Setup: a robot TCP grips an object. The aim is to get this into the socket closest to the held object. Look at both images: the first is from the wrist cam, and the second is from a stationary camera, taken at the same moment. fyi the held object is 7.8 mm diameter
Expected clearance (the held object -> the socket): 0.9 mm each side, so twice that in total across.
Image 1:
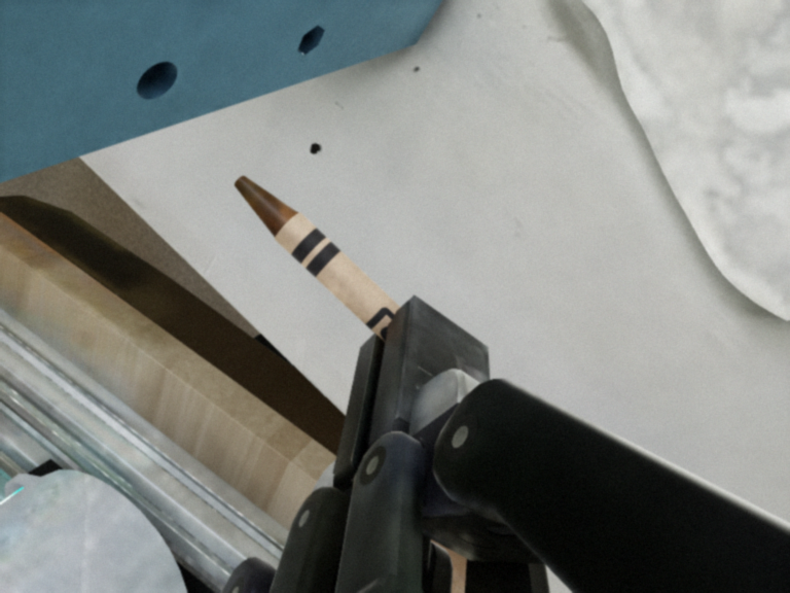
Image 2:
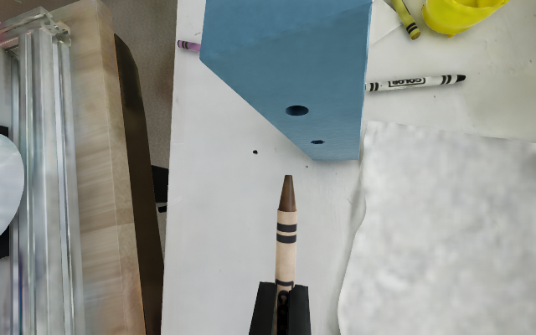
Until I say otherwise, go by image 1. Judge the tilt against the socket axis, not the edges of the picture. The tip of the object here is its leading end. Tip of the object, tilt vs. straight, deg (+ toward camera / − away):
6°
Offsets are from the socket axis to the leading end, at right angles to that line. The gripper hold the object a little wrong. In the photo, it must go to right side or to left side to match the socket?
Right side
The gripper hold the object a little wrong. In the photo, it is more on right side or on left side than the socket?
Left side
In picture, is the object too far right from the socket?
No
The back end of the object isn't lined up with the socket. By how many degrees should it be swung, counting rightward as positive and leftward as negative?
-4°
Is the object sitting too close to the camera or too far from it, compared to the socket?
Too far
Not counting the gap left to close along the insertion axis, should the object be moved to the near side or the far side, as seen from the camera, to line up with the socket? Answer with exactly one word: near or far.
near
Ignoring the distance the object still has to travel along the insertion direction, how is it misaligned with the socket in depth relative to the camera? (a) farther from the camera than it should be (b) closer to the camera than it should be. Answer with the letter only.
a
